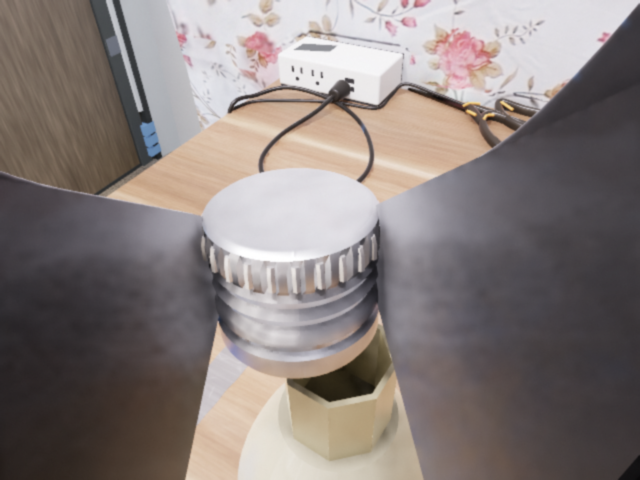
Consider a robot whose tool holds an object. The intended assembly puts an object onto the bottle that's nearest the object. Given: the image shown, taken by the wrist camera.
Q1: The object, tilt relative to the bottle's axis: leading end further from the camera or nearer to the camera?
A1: Nearer

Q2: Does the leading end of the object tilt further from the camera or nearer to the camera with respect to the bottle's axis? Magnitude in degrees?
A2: Nearer, 7°

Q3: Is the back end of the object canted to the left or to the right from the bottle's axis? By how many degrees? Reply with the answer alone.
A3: Left, 1°

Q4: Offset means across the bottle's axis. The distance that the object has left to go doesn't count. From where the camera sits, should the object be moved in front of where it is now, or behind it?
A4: behind

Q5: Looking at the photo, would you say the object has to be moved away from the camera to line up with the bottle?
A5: Yes

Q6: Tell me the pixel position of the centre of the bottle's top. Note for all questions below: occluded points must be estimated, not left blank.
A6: [338, 354]

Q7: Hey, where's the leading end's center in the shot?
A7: [299, 320]

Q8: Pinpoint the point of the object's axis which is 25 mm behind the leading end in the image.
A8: [291, 221]

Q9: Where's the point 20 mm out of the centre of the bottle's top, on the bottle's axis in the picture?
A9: [339, 297]

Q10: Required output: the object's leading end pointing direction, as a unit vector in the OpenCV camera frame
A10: [0.04, 0.83, 0.56]

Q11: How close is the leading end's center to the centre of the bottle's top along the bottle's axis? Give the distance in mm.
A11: 14.0 mm

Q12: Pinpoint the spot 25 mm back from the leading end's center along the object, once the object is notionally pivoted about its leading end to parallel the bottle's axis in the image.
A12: [293, 231]

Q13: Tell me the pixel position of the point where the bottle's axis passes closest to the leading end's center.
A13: [338, 316]

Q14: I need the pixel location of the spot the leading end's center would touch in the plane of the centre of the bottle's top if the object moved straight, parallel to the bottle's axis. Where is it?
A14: [302, 358]
